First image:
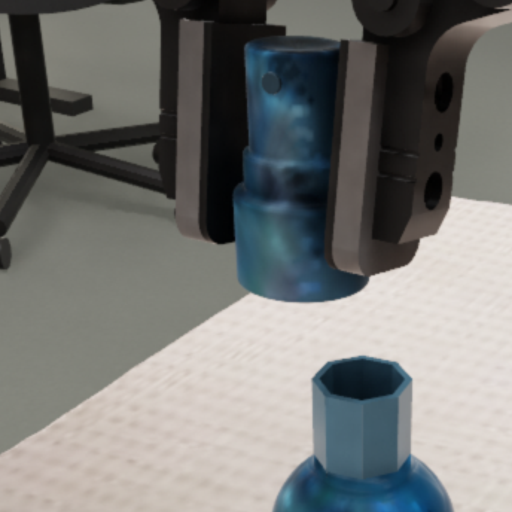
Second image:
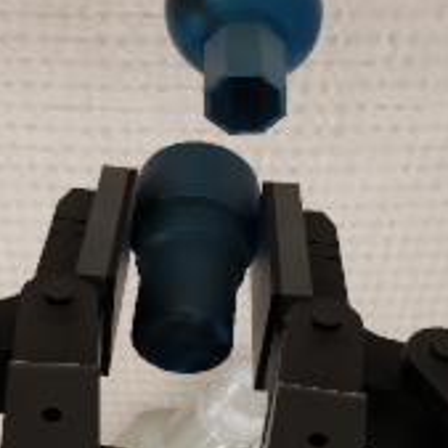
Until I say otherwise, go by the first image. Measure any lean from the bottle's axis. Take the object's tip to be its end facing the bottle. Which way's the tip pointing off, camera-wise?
Toward the camera.

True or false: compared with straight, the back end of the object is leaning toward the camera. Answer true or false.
false

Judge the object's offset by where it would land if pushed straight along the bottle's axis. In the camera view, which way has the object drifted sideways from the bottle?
To the left

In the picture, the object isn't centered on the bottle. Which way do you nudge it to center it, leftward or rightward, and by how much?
Rightward, 10.4 mm
